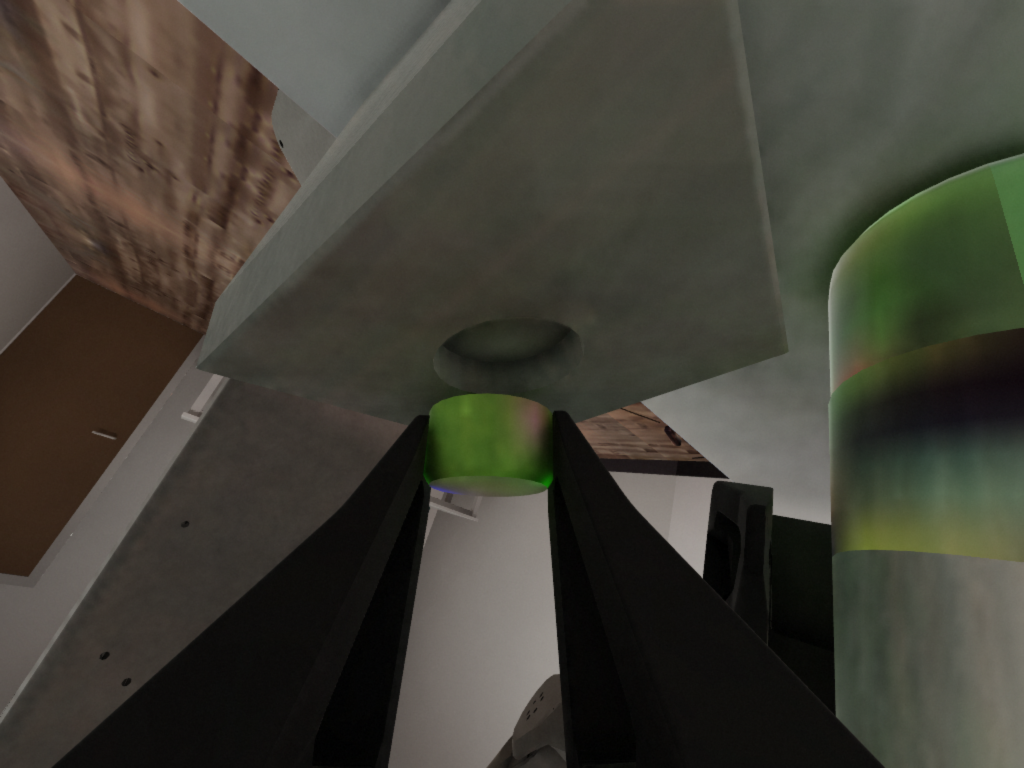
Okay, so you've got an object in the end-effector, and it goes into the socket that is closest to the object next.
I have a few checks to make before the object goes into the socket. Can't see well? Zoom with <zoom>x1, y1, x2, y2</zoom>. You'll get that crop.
<zoom>390, 230, 680, 520</zoom>
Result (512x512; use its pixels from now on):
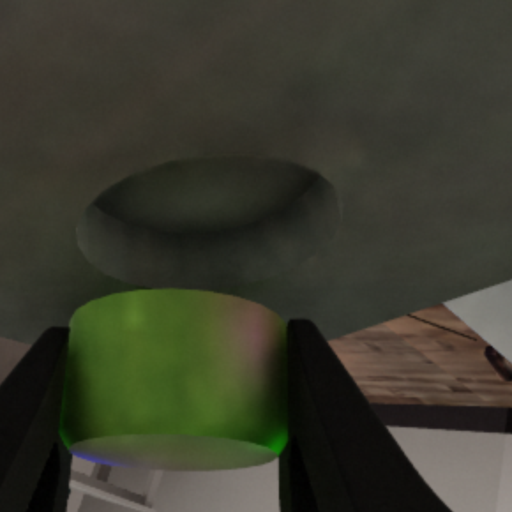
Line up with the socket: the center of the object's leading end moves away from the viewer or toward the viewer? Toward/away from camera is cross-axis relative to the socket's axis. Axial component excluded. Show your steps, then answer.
Leading end at (179, 331), socket at (211, 234)
Gap along the axis ≈ 8.4 mm
Pushed straight in, it lands at (174, 278)
Its miss has a component of 40.4 px away from the viewer
Scale that way ≈ 3.35 px/mm
Offset = 40.4 / 3.35 = 12.1 mm
So: Toward
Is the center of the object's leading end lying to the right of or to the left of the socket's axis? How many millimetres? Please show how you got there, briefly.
Leading end at (179, 331), socket at (211, 234)
Gap along the axis ≈ 8.4 mm
Pushed straight in, it lands at (174, 278)
Its miss has a component of 40.8 px to the left
Scale that way ≈ 7.22 px/mm
Offset = 40.8 / 7.22 = 5.7 mm
So: Left, 5.7 mm
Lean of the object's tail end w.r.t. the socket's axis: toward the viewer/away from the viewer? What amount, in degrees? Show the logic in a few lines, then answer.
Leading end at (179, 331)
10 mm back along its center line: (176, 401)
If it were straight, that would be at (185, 401)
The difference has a component of 0.4 px away from the viewer
At about 2.04 px/mm, that's 0.4 / 2.04 = 0.2 mm
Its tail end leans asin(0.2 / 10) = 1° that way, so its leading end points toward the viewer
So: Away, 1 degree
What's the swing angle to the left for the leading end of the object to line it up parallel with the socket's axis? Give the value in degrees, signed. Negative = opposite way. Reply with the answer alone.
7
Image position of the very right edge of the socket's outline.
(342, 220)
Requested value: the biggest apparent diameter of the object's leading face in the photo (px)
218 px
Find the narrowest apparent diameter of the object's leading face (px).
75 px
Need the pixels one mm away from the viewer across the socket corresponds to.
3.8
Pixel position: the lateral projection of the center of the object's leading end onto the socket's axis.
(218, 292)
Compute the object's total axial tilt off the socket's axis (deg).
7 degrees
